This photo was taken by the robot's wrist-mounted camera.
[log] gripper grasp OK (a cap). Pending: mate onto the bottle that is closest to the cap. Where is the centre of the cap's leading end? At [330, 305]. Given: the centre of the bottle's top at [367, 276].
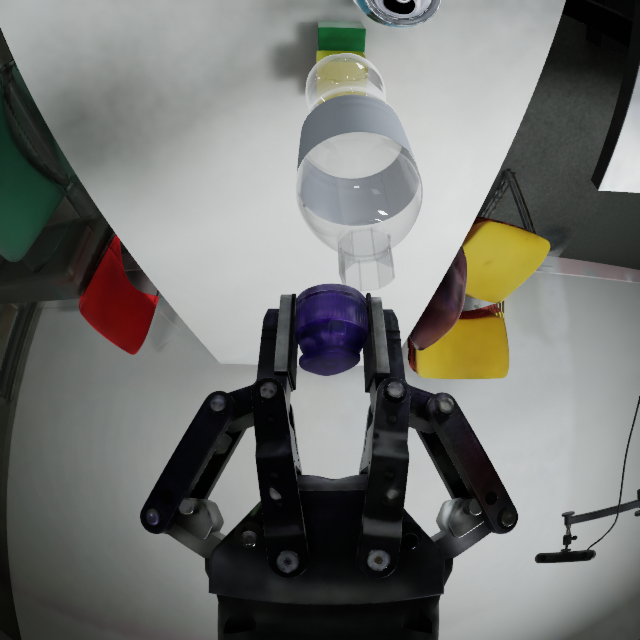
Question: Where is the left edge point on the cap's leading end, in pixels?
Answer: [294, 307]
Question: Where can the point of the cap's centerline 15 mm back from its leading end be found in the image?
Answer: [331, 335]
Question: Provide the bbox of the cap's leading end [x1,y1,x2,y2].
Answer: [294, 282, 366, 324]
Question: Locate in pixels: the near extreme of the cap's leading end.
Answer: [327, 282]
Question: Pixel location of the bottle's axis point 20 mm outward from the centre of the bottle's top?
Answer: [370, 315]
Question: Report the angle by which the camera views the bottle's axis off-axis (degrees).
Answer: 56 degrees
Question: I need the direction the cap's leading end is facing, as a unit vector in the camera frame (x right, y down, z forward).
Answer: [0.01, -0.85, 0.53]
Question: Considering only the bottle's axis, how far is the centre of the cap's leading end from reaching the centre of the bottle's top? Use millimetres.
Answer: 14.0 mm
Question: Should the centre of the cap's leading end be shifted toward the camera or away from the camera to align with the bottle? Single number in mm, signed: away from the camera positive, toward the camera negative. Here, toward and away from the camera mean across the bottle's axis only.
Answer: -1.0
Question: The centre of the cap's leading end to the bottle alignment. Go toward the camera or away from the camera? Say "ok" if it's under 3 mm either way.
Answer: ok
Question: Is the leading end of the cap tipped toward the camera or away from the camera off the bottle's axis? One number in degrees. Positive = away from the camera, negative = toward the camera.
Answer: +6
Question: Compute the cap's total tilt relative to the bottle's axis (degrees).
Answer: 6 degrees
